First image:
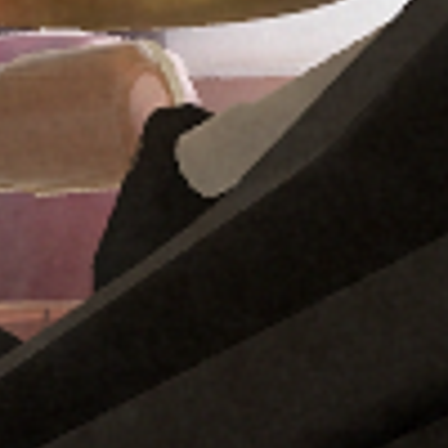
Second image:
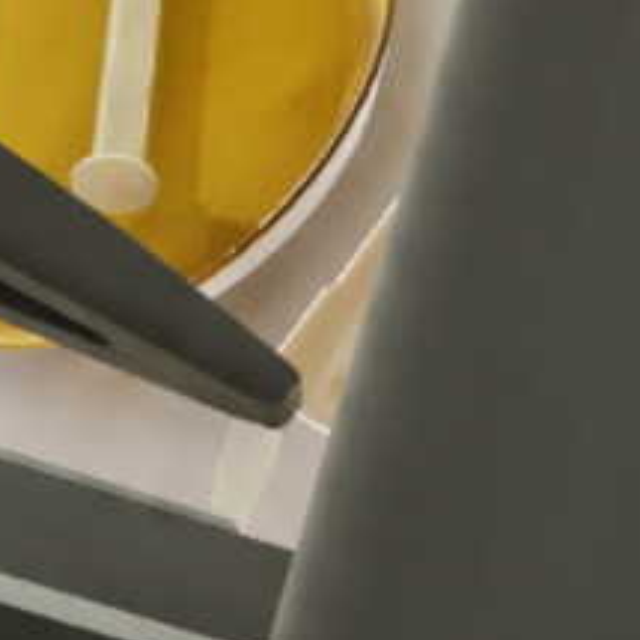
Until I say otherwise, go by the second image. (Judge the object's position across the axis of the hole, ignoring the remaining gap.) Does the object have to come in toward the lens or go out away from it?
out
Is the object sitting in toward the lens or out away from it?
in
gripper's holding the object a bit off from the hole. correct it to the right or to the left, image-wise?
to the right
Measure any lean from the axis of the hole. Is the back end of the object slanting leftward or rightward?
It slants rightward.
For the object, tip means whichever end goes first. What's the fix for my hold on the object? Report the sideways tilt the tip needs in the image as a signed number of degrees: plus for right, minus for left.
15.3°
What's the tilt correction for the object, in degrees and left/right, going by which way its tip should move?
15.3° right
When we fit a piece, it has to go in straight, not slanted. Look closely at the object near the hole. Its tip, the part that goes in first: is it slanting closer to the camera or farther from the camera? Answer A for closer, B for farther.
A
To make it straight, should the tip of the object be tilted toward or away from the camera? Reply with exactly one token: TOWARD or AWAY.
AWAY
